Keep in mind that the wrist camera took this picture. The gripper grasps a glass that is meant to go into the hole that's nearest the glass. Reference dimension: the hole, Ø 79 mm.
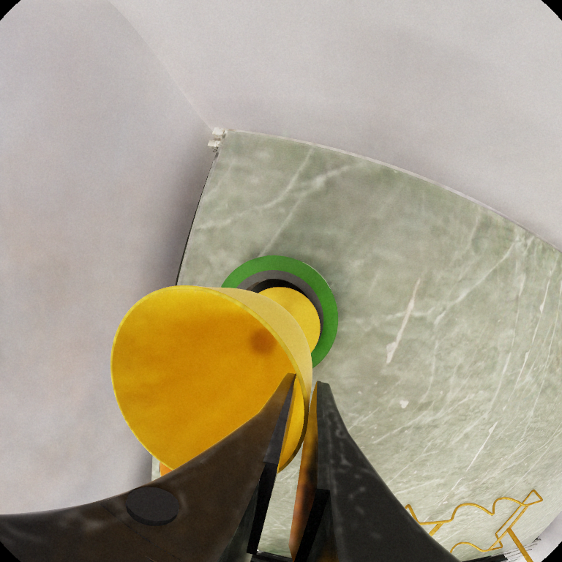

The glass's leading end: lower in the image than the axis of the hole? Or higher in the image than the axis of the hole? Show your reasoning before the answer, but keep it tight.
Leading end at [279, 327], hole at [273, 320]
Gap along the axis ≈ 2.7 mm
Pushed straight in, it lands at [280, 326]
Its miss has a component of 6.2 px down in the image
Scale that way ≈ 1.02 px/mm
Offset = 6.2 / 1.02 = 6.1 mm
Answer: lower

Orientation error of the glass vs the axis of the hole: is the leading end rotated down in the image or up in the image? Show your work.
Leading end at [279, 327]
50 mm back along its center line: [267, 337]
If it were straight, that would be at [269, 341]
The difference has a component of 3.1 px up in the image
At about 1.26 px/mm, that's 3.1 / 1.26 = 2.5 mm
Its back end leans asin(2.5 / 50) = 3° that way, so its leading end points down in the image
Answer: down

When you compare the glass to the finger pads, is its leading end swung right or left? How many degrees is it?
right, 3 deg

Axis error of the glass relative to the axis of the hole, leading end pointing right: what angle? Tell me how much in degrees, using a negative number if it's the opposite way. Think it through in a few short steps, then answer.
Leading end at [279, 327]
50 mm back along its center line: [267, 337]
If it were straight, that would be at [269, 341]
The difference has a component of 2.6 px left
At about 1.29 px/mm, that's 2.6 / 1.29 = 2.0 mm
Its back end leans asin(2.0 / 50) = 2° that way, so its leading end points right
Answer: 2
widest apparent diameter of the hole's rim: 82 px
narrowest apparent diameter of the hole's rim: 79 px
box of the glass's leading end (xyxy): [242, 287, 320, 365]
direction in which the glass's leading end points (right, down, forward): [0.19, 0.00, 0.98]
